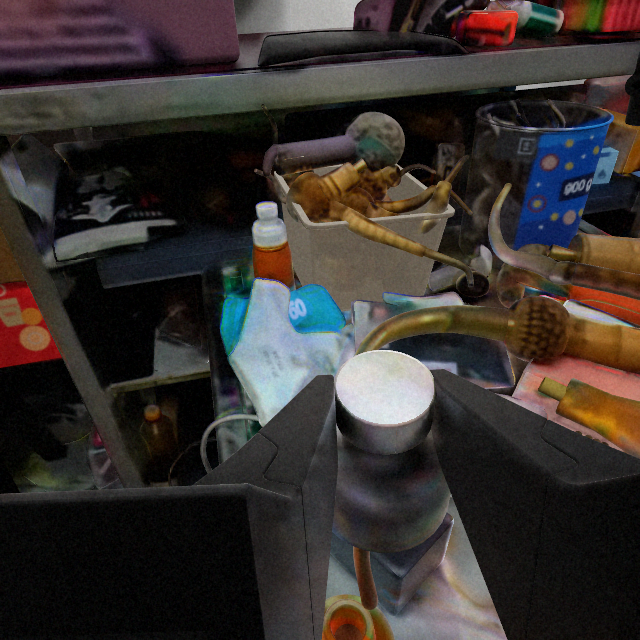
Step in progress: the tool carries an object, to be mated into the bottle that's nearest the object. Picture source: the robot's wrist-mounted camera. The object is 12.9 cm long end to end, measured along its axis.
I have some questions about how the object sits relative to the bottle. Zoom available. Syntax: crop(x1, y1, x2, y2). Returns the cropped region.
crop(310, 520, 430, 640)
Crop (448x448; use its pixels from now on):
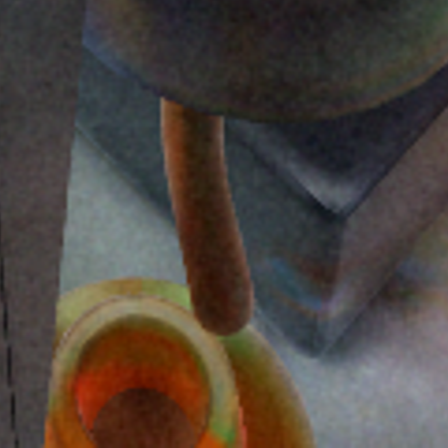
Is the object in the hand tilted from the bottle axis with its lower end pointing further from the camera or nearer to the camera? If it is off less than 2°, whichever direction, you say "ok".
Further
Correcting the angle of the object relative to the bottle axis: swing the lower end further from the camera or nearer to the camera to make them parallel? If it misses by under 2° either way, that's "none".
Nearer
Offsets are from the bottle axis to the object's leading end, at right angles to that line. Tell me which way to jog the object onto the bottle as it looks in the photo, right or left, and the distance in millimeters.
Left, 8.4 millimeters
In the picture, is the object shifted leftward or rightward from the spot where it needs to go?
It's shifted rightward.
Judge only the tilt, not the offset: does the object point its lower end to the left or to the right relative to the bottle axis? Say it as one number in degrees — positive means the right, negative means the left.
+0.4
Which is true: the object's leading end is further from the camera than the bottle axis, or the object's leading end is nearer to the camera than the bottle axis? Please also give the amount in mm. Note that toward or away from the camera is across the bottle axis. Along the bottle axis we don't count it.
Further, 3.7 mm
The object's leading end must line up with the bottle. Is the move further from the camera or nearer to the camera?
Nearer
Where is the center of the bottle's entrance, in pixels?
(142, 389)
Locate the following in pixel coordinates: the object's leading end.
(222, 303)
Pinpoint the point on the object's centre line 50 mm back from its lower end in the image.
(230, 89)
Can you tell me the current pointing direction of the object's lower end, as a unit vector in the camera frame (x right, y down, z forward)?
[0.05, 0.76, 0.64]
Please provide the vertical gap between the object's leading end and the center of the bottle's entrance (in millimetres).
13.3 mm
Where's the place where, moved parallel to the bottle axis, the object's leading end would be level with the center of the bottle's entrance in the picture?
(219, 358)
